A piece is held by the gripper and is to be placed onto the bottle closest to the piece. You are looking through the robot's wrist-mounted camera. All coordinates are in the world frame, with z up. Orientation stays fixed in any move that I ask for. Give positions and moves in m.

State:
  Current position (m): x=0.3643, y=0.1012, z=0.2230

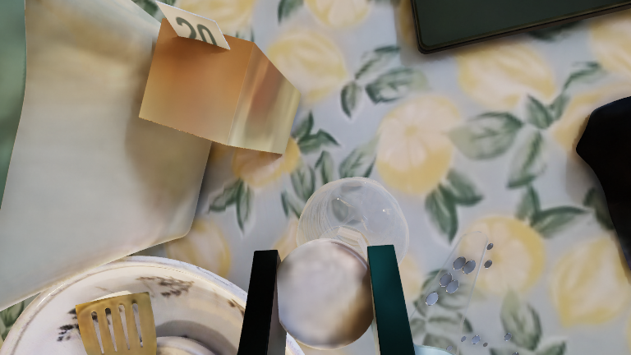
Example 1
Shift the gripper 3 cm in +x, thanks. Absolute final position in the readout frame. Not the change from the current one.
x=0.3943, y=0.1012, z=0.2230
